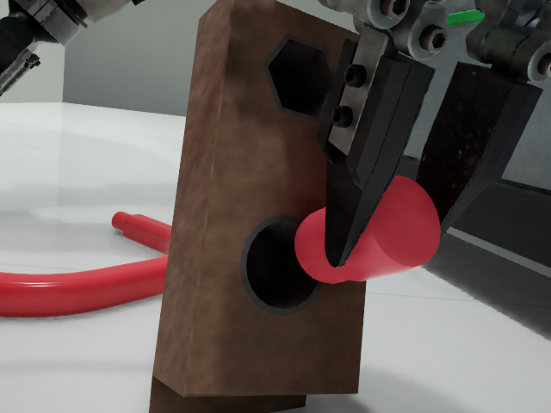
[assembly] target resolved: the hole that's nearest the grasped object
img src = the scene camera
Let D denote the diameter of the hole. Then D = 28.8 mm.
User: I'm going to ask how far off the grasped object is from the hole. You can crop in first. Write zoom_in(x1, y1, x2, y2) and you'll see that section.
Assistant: zoom_in(200, 90, 510, 400)
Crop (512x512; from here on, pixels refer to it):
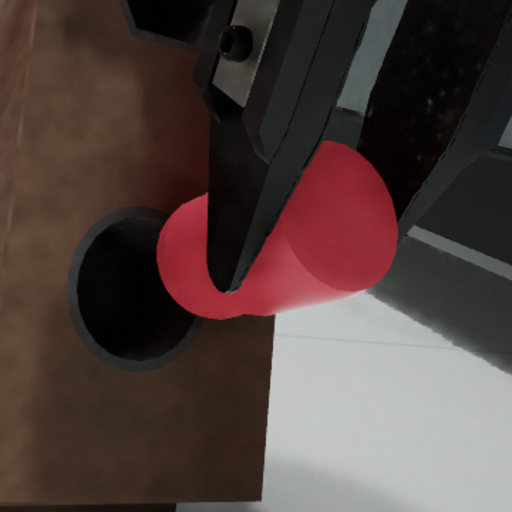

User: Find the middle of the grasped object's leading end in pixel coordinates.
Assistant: [205, 260]

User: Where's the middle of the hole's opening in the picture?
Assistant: [141, 288]

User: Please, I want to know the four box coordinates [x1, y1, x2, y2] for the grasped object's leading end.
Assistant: [156, 205, 251, 317]

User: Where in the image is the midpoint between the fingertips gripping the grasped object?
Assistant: [282, 284]

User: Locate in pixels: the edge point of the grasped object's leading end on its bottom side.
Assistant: [211, 317]

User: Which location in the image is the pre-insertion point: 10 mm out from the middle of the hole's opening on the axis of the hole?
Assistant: [168, 289]

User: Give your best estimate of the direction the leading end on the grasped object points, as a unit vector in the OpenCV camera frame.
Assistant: [-0.48, 0.26, 0.84]

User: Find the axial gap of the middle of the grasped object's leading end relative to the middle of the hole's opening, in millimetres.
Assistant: 3 mm

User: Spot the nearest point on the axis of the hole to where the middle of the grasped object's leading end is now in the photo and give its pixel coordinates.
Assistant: [149, 288]

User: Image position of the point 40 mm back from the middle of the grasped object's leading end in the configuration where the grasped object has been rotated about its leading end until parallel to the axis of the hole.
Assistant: [344, 258]

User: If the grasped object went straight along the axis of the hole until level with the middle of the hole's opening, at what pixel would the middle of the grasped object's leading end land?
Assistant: [196, 260]

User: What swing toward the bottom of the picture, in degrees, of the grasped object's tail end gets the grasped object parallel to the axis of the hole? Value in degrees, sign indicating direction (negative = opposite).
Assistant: +10

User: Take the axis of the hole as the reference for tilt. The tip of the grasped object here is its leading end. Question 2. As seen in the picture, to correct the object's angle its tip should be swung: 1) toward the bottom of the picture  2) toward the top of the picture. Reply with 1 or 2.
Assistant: 2

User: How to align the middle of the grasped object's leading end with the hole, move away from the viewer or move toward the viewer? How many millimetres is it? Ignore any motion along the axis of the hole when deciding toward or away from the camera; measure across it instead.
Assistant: Toward, 14 mm

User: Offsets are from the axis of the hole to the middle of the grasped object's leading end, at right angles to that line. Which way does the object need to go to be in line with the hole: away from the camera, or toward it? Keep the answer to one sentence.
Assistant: It needs to go toward the camera.
